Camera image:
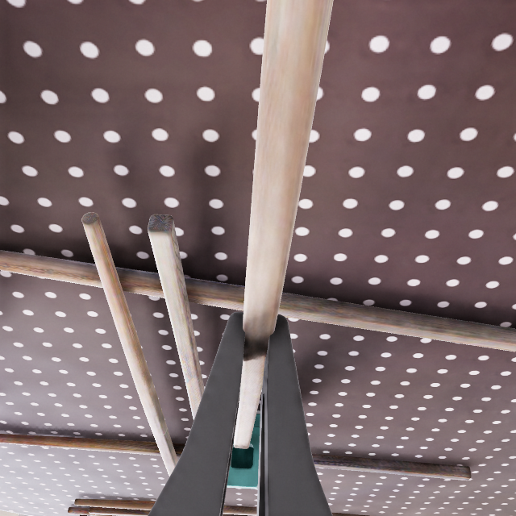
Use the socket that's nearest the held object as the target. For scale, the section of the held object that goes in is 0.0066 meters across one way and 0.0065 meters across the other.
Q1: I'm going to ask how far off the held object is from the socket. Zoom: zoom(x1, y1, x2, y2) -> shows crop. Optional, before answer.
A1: zoom(200, 400, 300, 500)
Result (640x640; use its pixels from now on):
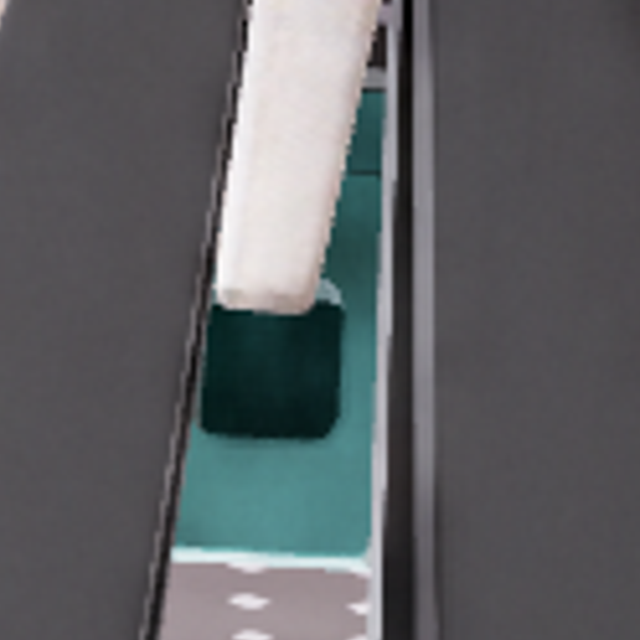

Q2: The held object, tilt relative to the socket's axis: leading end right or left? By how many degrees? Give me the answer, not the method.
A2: 3.6° left

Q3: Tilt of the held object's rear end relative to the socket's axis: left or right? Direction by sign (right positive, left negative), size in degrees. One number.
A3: +3.6

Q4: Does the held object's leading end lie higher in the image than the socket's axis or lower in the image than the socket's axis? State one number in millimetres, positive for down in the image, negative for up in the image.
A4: -5.7

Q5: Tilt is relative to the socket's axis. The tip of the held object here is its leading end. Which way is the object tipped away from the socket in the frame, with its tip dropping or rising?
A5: dropping

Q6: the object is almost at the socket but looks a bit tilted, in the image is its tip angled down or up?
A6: its tip is angled down.

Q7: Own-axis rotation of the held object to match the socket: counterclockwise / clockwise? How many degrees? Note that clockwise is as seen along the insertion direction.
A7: 1.8° counterclockwise

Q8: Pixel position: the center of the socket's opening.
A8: (265, 356)

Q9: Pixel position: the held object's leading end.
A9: (268, 262)

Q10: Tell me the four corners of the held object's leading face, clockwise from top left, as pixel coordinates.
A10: (223, 206), (321, 216), (312, 317), (213, 308)

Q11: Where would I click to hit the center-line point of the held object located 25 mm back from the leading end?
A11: (278, 182)

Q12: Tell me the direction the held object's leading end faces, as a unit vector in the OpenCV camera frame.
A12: [-0.05, 0.46, 0.88]

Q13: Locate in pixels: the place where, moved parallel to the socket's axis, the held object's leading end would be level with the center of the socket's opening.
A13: (269, 264)

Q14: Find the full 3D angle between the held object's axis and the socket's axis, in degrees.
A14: 6.0
